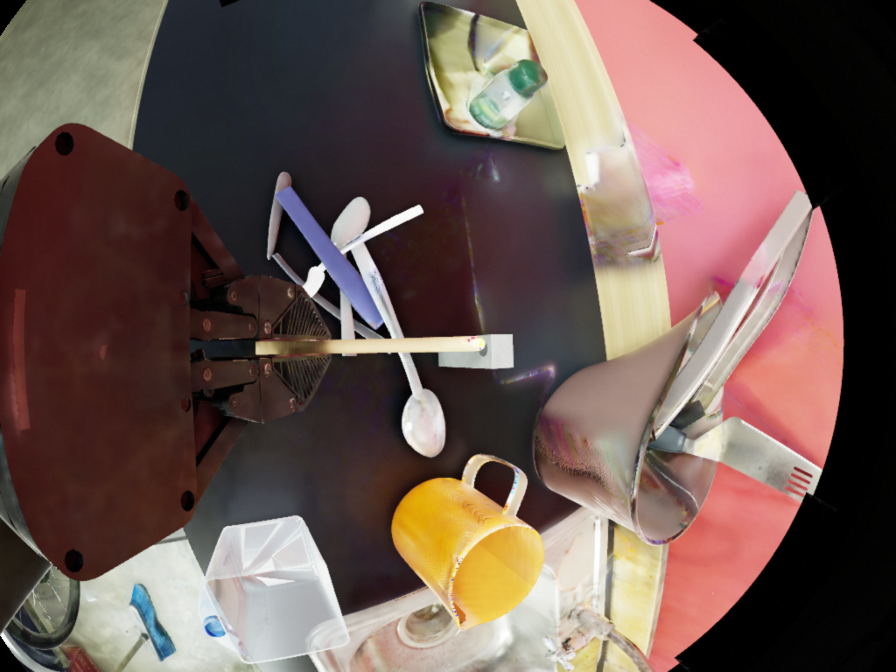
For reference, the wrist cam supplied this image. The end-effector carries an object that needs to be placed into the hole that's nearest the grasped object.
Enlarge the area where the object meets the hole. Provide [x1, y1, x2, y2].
[420, 300, 520, 400]
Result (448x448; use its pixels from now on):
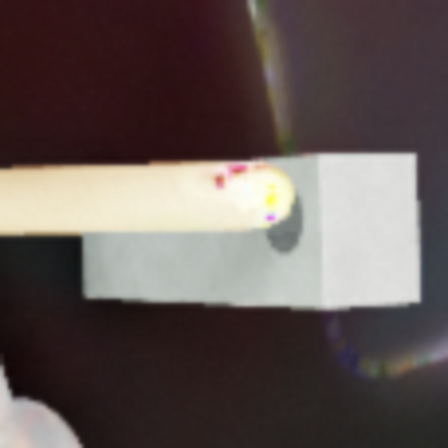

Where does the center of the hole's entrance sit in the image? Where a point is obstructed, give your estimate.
[283, 218]

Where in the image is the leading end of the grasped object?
[288, 194]

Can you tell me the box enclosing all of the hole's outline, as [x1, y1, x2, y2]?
[263, 182, 303, 253]

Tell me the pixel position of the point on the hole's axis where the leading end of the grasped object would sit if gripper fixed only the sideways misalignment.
[256, 218]

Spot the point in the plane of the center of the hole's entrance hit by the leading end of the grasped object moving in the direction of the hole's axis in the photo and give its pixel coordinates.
[315, 194]

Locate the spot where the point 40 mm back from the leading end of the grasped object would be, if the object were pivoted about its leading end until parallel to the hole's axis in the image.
[31, 200]

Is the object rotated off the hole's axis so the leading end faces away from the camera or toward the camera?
toward

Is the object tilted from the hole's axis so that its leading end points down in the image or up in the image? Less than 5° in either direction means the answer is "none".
none

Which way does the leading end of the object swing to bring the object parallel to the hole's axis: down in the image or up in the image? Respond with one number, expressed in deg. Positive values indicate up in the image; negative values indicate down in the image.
0

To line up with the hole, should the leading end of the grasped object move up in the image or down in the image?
down

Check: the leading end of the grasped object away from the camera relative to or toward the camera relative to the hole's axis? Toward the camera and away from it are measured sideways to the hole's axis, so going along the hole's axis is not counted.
toward

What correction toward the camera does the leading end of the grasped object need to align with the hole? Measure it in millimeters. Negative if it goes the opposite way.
-8.8

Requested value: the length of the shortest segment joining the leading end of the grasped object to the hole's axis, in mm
9.4 mm
